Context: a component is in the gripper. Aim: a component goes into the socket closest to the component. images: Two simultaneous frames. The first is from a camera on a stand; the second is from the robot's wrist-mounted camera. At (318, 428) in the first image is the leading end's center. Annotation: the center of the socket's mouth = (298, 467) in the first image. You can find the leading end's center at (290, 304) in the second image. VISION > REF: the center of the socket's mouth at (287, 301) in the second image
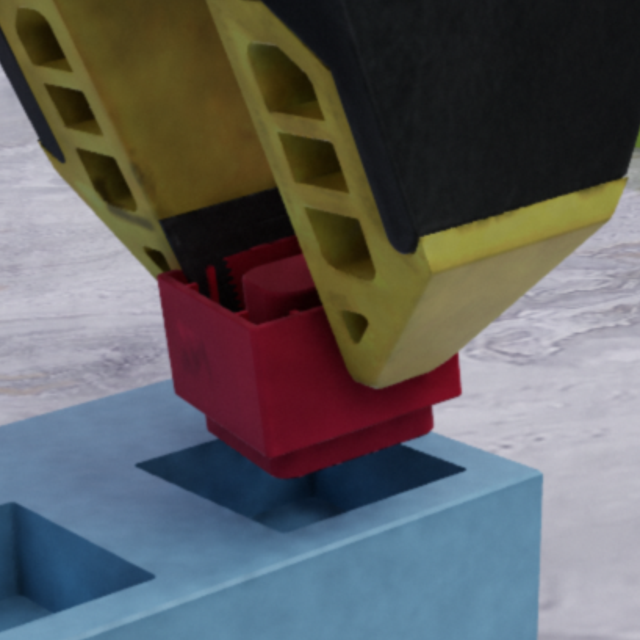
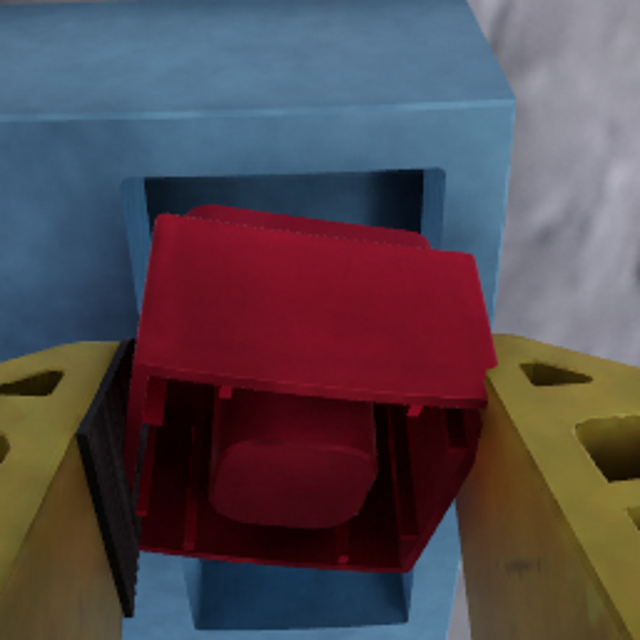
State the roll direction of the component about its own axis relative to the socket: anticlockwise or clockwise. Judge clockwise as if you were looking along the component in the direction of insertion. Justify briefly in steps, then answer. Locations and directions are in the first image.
Across its leading end, its midline runs from (239, 455) to (395, 403)
Matched to the socket, that would run from (249, 460) to (384, 398)
So it's rolled about 12° clockwise
=> clockwise

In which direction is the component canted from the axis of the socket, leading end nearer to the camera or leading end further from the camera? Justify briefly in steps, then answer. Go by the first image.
Leading end at (318, 428)
20 mm back along its center line: (303, 301)
If it were straight, that would be at (316, 298)
The difference has a component of 2.4 px nearer to the camera
At about 1.95 px/mm, that's 2.4 / 1.95 = 1.2 mm
Its back end leans asin(1.2 / 20) = 3° that way, so its leading end points further from the camera
=> further

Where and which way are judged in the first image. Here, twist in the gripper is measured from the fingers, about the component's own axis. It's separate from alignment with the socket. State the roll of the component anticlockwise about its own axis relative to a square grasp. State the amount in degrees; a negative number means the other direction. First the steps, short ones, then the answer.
Across its leading end, its midline runs from (239, 455) to (395, 403)
Square in the fingers, that would run from (247, 459) to (386, 399)
So it's rolled about 11° clockwise
=> -11

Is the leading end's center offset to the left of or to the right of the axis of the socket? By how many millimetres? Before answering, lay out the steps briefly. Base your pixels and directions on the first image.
Leading end at (318, 428), socket at (298, 467)
Gap along the axis ≈ 5.2 mm
Pushed straight in, it lands at (319, 461)
Its miss has a component of 20.7 px to the right
Scale that way ≈ 6.74 px/mm
Offset = 20.7 / 6.74 = 3.1 mm
=> 3.1 mm right

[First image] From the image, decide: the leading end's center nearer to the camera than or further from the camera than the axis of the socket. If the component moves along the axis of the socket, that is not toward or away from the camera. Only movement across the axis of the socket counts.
further

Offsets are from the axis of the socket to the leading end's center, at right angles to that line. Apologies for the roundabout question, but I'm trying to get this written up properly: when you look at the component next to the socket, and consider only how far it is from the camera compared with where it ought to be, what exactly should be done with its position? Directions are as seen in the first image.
Move it closer to the camera

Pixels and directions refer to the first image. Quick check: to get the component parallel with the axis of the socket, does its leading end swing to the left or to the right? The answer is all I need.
left

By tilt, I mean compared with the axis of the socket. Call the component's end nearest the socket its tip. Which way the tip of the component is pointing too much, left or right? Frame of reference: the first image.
It points too much to the right.
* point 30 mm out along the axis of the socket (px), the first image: (294, 270)
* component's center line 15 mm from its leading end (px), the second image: (290, 411)
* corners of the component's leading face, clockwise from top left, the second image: (184, 197), (439, 231), (377, 389), (158, 363)
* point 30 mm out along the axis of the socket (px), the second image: (293, 499)
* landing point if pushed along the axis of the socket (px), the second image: (289, 276)

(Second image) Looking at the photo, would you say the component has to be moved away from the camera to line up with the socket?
Yes

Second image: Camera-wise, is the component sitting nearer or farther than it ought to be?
nearer
